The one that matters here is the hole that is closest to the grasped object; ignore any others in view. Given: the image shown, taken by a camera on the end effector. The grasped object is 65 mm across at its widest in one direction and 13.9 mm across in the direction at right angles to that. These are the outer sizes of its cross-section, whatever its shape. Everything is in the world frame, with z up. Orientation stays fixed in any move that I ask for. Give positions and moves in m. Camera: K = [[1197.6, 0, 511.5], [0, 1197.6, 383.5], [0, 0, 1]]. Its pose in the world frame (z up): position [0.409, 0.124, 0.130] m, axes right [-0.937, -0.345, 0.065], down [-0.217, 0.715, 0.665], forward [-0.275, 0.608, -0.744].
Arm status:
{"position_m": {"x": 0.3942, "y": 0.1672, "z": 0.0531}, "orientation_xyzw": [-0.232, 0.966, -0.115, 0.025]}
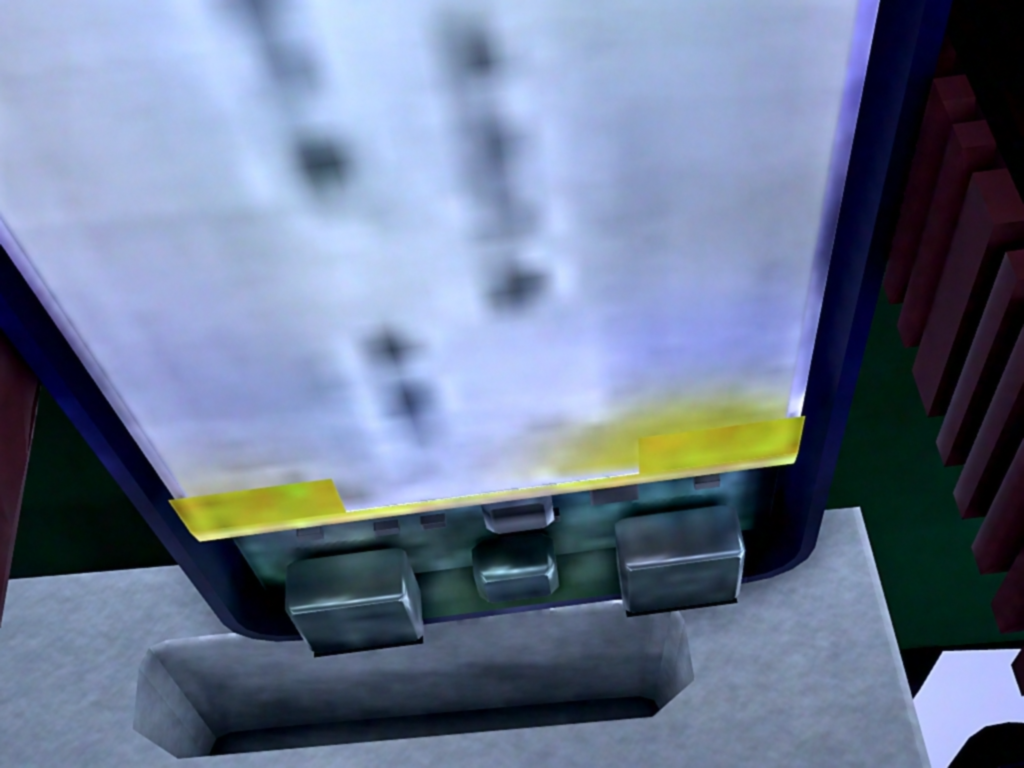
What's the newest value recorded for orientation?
[-0.232, 0.966, -0.115, 0.025]
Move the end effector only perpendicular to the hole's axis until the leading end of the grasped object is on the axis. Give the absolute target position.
{"x": 0.4059, "y": 0.1738, "z": 0.0592}
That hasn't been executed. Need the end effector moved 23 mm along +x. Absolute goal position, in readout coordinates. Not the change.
{"x": 0.4172, "y": 0.1672, "z": 0.0531}
